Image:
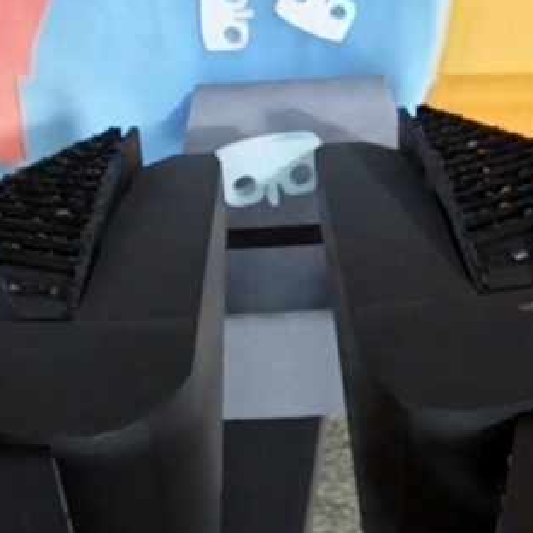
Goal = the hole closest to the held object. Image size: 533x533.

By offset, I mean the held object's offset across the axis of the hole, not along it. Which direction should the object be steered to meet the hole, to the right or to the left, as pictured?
It should be steered to the left.

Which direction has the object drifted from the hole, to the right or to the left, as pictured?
It has drifted to the right.

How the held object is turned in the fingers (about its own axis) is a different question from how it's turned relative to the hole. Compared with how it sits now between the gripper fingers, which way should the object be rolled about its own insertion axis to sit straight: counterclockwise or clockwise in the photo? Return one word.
clockwise

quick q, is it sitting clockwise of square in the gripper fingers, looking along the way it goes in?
no

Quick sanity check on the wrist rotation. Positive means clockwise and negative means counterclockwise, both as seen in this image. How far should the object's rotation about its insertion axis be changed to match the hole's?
17°

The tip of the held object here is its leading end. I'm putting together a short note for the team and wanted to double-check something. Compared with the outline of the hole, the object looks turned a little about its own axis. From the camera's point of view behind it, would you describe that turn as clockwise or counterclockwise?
Counterclockwise

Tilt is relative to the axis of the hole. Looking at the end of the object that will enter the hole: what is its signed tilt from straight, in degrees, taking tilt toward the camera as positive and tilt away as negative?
3°

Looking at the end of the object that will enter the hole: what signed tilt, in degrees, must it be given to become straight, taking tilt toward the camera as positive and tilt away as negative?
-3°

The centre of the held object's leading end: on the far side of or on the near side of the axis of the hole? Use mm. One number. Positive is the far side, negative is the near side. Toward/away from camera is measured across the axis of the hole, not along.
-0.3

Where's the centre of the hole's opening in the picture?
[264, 237]

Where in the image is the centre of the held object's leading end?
[272, 201]

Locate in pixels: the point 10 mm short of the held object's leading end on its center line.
[268, 151]

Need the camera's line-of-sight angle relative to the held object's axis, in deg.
60°

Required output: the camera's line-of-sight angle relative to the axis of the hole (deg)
55°

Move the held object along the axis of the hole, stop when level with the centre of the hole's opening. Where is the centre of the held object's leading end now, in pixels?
[275, 237]

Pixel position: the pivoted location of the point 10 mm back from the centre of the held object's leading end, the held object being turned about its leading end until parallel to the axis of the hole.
[268, 152]
